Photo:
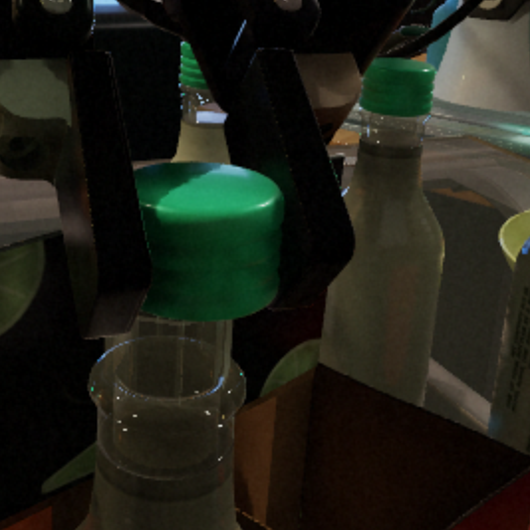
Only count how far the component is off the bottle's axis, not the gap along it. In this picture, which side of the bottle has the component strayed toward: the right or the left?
It has strayed toward the right.
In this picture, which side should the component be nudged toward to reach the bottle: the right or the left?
It should be nudged toward the left.
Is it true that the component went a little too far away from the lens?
No
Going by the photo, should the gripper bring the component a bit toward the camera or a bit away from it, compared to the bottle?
A bit away from the camera, 1 mm.
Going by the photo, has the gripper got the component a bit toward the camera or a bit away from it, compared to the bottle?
A bit toward the camera, 1 mm.
